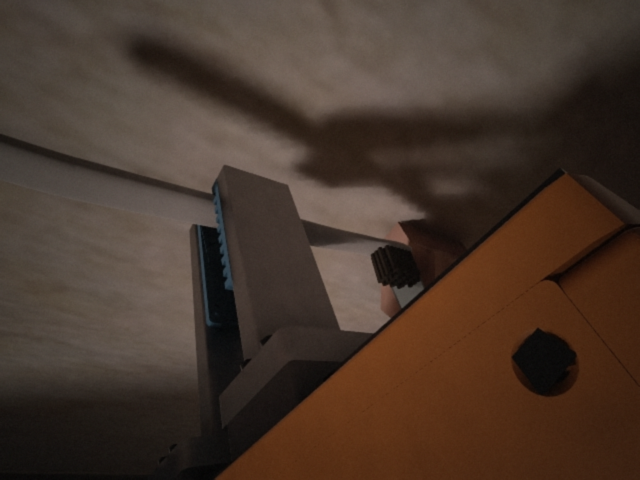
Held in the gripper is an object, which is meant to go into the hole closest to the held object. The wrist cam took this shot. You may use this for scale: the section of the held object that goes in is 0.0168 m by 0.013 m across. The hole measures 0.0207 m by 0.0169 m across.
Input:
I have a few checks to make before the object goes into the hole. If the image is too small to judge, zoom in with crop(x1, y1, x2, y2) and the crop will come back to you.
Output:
crop(230, 100, 490, 360)
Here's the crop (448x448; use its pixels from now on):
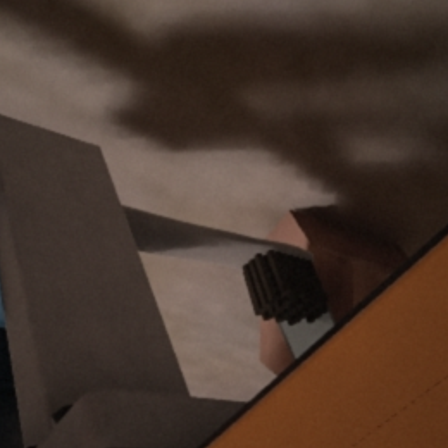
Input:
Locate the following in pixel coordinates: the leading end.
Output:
[313, 290]
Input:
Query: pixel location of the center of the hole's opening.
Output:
[303, 316]
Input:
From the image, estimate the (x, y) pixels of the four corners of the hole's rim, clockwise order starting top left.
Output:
[309, 267], [337, 328], [297, 366], [273, 305]
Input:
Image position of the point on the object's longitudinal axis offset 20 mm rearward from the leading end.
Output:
[256, 276]
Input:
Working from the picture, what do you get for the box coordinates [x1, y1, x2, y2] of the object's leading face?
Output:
[294, 258, 331, 323]
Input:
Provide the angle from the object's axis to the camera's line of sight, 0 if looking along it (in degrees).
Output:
43°
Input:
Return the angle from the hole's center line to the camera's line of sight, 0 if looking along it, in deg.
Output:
49°
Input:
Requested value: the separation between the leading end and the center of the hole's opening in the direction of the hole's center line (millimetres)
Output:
4.4 mm
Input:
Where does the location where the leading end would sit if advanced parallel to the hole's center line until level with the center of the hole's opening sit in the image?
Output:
[326, 293]
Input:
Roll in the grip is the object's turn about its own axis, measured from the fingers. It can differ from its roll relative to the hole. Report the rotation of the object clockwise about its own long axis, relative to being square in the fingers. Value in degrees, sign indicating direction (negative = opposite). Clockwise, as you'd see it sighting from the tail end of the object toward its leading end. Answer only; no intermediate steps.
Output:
7
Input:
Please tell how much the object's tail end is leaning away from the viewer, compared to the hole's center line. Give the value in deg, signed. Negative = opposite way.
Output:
-6
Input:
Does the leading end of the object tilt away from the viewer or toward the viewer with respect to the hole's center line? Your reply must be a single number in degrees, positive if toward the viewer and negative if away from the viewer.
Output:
-6
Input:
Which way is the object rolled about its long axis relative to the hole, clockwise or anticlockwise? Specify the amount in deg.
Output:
Clockwise, 7°
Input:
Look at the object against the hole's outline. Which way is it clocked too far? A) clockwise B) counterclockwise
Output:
A
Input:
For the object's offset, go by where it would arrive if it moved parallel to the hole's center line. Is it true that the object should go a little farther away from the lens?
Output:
Yes
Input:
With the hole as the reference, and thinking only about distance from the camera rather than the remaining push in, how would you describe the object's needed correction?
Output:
Further from the camera
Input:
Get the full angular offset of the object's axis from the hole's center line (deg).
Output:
6°
